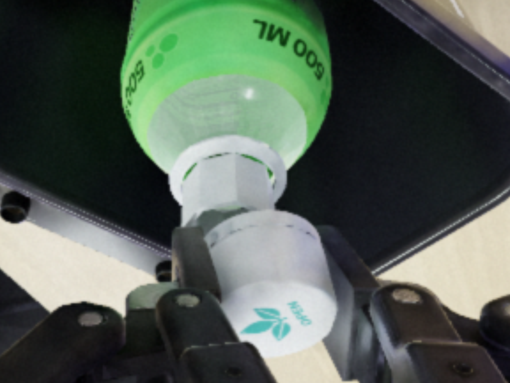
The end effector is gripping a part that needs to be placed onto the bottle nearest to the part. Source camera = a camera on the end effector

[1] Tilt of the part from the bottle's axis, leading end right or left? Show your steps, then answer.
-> Leading end at [257, 251]
20 mm back along its center line: [271, 320]
If it were straight, that would be at [262, 321]
The difference has a component of 8.5 px right
At about 4.6 px/mm, that's 8.5 / 4.6 = 1.8 mm
Its rear end leans asin(1.8 / 20) = 5° that way, so its leading end points left
Final answer: left
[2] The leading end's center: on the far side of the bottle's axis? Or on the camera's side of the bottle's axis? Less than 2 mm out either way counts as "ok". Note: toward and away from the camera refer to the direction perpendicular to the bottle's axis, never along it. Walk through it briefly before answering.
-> Leading end at [257, 251], bottle at [229, 233]
Gap along the axis ≈ 9.1 mm
Pushed straight on, it lands at [255, 223]
Its miss has a component of 8.5 px towards the camera
Scale that way ≈ 2.6 px/mm
Offset = 8.5 / 2.6 = 3.3 mm
Final answer: camera's side
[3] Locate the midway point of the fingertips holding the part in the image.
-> [251, 260]
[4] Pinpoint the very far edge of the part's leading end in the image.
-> [258, 289]
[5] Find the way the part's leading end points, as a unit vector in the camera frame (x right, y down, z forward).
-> [-0.02, -0.71, 0.70]
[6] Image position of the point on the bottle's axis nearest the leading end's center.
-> [230, 261]
